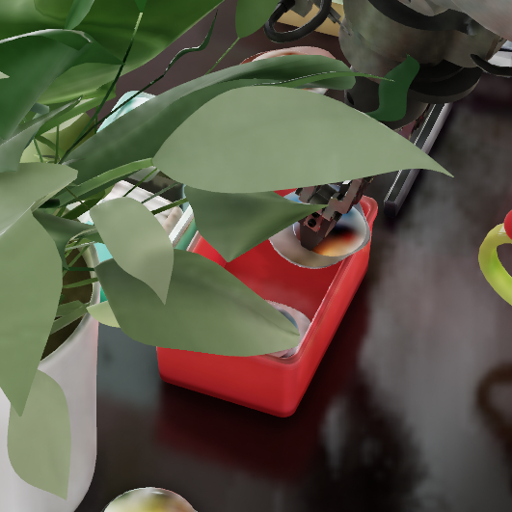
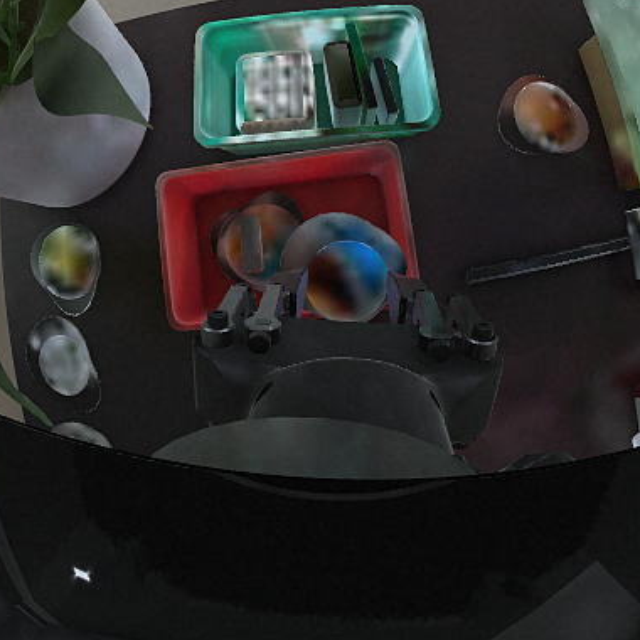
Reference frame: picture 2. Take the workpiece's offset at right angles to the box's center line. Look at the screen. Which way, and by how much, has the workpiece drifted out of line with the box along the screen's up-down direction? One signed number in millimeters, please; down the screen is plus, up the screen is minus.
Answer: +17.8 mm
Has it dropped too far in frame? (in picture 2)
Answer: Yes
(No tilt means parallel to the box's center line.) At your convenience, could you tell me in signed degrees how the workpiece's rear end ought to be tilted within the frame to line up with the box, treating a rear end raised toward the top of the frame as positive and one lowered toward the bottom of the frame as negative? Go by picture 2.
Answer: +7.6°
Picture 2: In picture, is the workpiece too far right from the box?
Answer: Yes
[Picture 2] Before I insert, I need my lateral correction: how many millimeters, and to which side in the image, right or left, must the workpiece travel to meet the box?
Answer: 34.2 mm, left
